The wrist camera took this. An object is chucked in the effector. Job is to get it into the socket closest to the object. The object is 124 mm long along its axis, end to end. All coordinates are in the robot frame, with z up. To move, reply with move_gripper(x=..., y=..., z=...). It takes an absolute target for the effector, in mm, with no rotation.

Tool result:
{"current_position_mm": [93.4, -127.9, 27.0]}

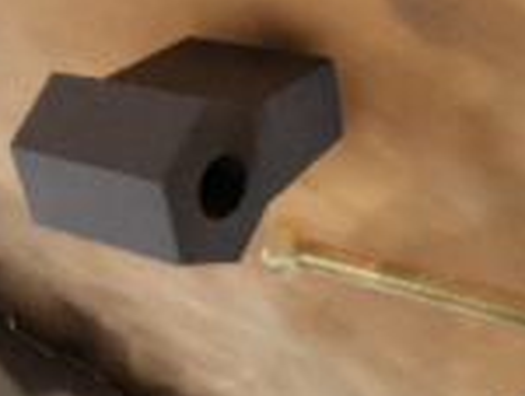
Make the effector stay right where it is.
move_gripper(x=93.4, y=-127.9, z=27.0)
